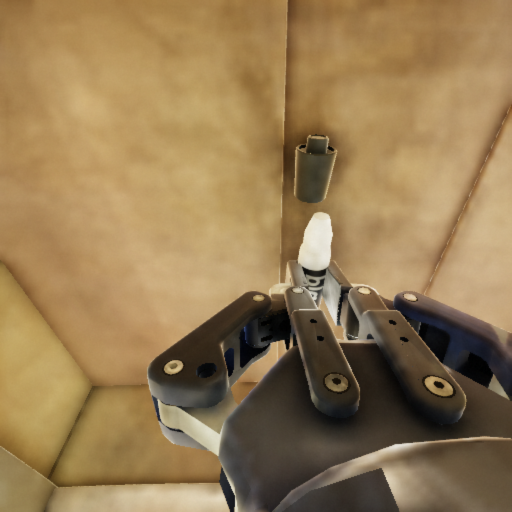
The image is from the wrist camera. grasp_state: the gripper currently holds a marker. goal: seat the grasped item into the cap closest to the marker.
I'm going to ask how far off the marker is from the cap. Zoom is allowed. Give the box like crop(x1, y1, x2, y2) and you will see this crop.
crop(270, 160, 410, 300)
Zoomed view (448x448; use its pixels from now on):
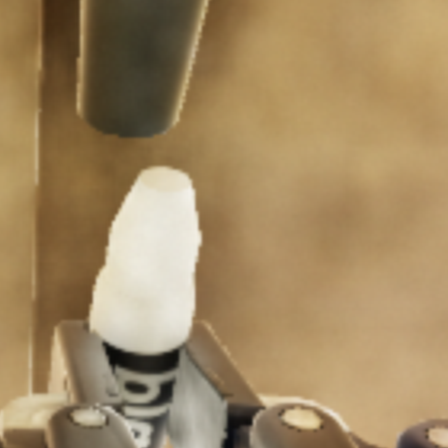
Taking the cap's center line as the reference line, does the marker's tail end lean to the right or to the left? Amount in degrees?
0 deg
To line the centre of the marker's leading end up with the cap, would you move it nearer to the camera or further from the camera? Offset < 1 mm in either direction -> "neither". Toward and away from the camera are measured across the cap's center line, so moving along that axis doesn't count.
Further
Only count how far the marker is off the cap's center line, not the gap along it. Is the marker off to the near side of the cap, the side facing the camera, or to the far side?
near
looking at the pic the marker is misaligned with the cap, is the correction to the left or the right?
to the left
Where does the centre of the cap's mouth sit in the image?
(127, 114)
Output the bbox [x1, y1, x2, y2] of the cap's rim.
[79, 95, 175, 135]
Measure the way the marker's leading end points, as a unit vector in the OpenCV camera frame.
[0.02, -0.80, -0.61]
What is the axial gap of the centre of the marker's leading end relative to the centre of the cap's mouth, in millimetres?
8.9
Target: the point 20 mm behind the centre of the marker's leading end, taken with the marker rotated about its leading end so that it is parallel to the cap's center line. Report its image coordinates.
(146, 283)
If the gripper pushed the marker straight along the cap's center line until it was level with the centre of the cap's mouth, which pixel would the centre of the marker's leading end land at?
(174, 127)
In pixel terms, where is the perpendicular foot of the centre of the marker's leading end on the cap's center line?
(120, 166)
